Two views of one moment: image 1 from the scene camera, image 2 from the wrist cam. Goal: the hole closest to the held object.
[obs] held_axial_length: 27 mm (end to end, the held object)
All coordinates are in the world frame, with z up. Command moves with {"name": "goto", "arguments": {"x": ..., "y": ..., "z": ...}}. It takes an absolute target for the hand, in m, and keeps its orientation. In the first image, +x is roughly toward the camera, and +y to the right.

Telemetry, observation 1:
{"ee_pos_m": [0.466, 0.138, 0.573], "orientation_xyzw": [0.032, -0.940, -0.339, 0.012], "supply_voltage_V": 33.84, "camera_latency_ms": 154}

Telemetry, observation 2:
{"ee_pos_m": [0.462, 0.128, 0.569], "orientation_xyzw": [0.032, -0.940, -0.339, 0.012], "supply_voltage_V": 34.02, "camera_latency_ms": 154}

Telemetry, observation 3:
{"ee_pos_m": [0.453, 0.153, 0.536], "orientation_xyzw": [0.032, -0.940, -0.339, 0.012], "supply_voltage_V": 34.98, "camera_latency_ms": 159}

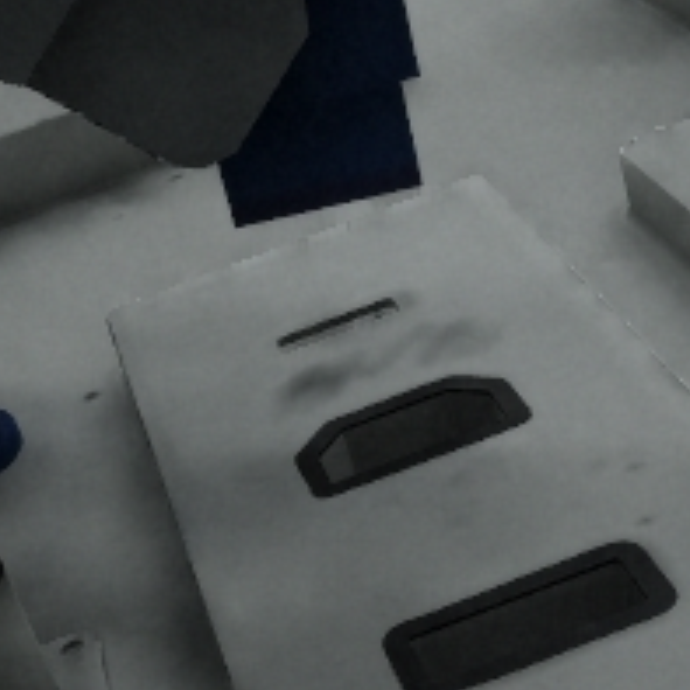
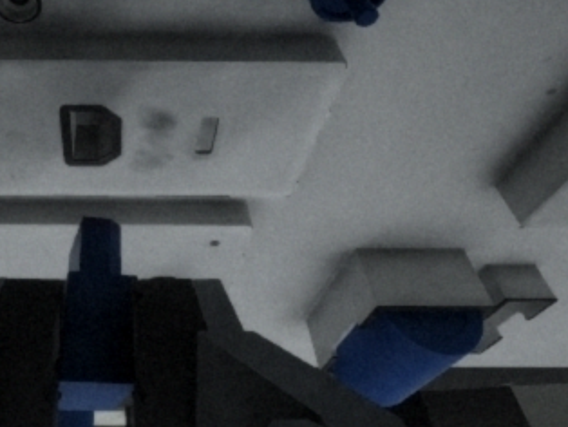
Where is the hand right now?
[0.453, 0.153, 0.536]

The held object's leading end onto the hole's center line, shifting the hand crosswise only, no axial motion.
{"name": "goto", "arguments": {"x": 0.455, "y": 0.153, "z": 0.536}}

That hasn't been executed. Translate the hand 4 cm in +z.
{"name": "goto", "arguments": {"x": 0.453, "y": 0.153, "z": 0.576}}

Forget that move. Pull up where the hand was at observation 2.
[0.462, 0.128, 0.569]
